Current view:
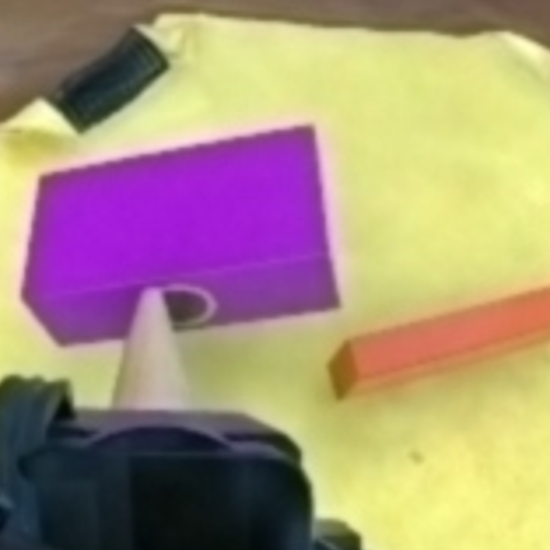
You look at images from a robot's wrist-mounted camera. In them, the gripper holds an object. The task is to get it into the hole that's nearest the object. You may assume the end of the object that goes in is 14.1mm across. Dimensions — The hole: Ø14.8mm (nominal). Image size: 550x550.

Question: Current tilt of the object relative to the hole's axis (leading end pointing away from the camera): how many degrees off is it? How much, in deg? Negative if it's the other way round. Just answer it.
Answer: -9
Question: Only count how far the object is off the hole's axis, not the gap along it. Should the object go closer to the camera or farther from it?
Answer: Farther
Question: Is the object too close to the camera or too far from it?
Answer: Too close
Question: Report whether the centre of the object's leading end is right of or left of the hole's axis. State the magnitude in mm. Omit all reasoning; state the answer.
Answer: left, 7 mm
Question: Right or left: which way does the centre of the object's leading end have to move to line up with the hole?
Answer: right
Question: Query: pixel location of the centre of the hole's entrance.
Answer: (179, 306)
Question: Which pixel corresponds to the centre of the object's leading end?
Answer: (151, 288)
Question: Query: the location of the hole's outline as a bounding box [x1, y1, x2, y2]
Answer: [149, 289, 208, 322]
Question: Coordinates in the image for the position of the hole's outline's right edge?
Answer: (208, 307)
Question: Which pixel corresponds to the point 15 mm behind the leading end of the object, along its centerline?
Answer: (150, 347)
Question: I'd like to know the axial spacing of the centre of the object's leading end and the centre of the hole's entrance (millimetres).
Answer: 0 mm
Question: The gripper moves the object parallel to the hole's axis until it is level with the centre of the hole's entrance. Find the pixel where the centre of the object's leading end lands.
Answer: (152, 287)
